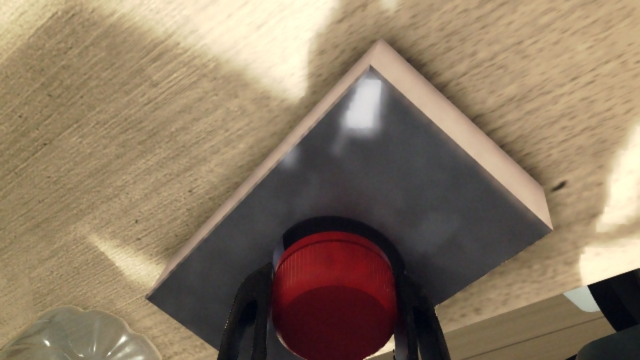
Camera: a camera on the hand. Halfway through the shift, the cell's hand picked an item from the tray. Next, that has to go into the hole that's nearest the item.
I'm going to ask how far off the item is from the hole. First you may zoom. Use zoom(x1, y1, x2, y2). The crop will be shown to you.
zoom(210, 110, 460, 360)
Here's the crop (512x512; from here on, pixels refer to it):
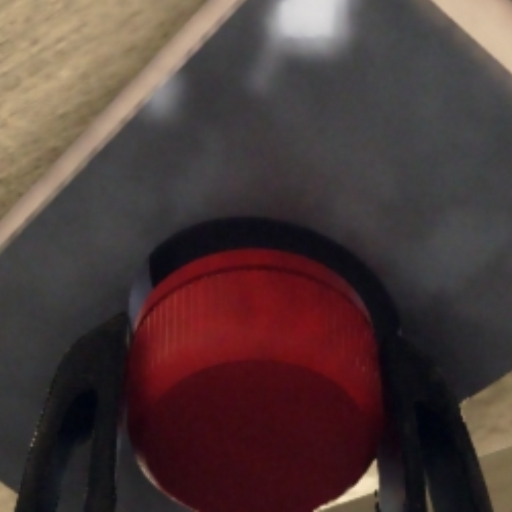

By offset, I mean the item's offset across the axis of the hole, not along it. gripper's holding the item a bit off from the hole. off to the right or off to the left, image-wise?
to the left

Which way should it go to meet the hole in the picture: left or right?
Right

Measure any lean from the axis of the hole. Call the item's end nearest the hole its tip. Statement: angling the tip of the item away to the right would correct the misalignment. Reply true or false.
true

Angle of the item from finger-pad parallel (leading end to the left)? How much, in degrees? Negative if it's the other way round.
-0.5

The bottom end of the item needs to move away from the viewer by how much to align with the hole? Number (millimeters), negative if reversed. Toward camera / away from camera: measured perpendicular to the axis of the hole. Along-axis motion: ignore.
1.7

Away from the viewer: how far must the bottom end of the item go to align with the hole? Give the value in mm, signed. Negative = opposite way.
1.7

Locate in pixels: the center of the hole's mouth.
(262, 331)

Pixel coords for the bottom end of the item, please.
(253, 345)

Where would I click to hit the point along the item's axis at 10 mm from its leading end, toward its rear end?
(254, 401)

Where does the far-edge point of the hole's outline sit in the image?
(235, 425)

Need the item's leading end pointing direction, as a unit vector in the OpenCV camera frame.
[0.01, -0.52, 0.85]

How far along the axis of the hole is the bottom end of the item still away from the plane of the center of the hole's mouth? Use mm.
5.0 mm

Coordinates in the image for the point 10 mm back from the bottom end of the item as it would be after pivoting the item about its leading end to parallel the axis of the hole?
(237, 399)

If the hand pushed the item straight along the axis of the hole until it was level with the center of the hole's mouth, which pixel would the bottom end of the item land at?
(260, 320)
